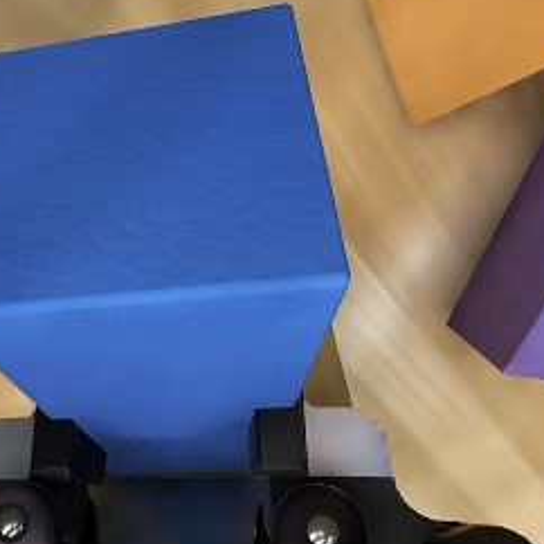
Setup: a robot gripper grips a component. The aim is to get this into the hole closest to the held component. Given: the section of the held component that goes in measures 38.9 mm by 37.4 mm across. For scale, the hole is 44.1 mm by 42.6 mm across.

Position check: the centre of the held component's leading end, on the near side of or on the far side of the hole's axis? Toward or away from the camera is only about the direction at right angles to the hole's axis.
Near side

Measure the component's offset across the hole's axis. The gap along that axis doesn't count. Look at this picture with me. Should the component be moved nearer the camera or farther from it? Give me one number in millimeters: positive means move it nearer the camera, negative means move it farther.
-2.4 mm

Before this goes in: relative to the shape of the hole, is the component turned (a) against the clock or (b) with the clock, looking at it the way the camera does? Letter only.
a

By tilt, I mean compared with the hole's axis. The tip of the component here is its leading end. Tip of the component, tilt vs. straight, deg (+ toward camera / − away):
-15.3°

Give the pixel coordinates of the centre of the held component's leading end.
(181, 400)

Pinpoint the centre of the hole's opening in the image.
(185, 404)

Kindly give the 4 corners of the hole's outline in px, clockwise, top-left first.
(117, 349), (259, 340), (275, 477), (99, 479)

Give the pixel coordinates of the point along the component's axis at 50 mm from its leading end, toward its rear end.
(158, 285)

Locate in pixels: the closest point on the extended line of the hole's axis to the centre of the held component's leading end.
(183, 392)

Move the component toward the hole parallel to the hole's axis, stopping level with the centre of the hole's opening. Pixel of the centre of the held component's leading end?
(183, 412)

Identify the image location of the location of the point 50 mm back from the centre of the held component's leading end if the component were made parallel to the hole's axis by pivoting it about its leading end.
(152, 227)
